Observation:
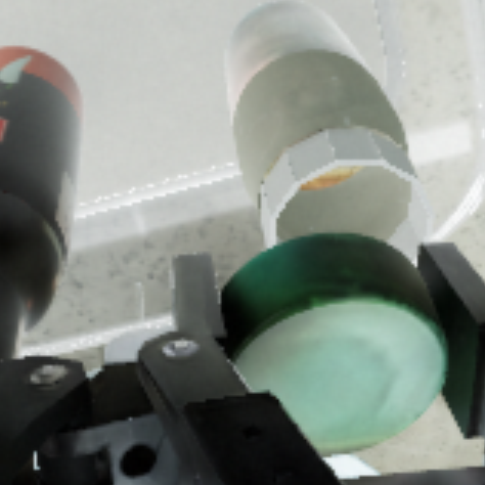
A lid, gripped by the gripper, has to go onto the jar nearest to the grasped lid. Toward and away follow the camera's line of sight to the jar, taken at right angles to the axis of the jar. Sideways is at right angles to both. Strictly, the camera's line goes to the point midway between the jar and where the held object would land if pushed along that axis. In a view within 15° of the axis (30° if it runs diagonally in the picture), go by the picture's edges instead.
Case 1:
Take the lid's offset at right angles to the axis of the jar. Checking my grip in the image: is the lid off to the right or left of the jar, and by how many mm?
Left, 11.3 mm
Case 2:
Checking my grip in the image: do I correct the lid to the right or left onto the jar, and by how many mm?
Right, 11.3 mm
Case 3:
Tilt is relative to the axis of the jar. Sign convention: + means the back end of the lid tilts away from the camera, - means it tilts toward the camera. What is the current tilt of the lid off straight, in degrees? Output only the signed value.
+2.8
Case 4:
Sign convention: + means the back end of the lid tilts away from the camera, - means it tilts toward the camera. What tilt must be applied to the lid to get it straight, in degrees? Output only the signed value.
-2.8
